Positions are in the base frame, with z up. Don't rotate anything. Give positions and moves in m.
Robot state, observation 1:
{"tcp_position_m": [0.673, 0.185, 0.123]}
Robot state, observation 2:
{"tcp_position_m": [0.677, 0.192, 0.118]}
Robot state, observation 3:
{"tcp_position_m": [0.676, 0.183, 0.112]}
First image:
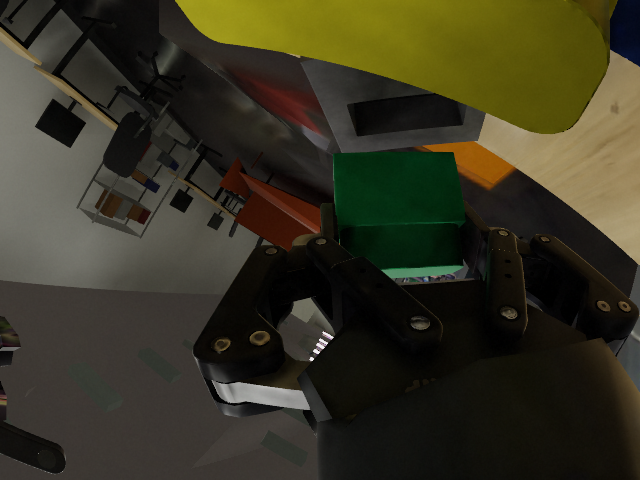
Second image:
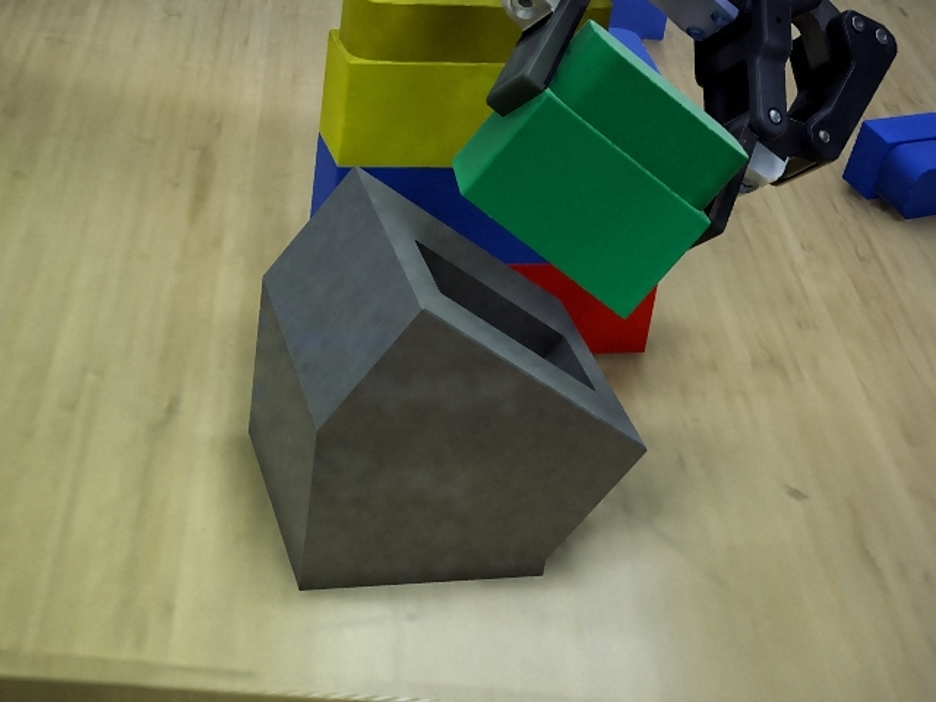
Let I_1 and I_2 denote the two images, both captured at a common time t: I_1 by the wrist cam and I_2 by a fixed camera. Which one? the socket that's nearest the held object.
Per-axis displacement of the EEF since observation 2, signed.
[-0.001, -0.009, -0.006]
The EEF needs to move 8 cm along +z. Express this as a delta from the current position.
[0.000, 0.000, 0.080]
